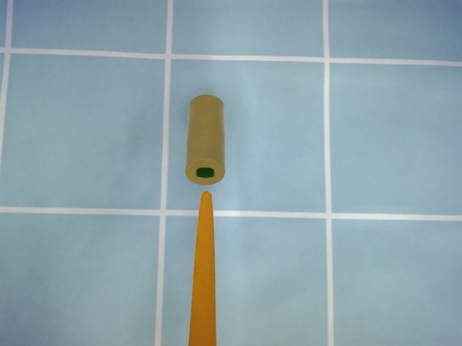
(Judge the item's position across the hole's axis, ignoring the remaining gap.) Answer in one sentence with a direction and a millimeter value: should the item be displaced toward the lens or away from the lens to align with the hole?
It should be displaced 1.0 mm toward the lens.
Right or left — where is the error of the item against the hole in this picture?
Right
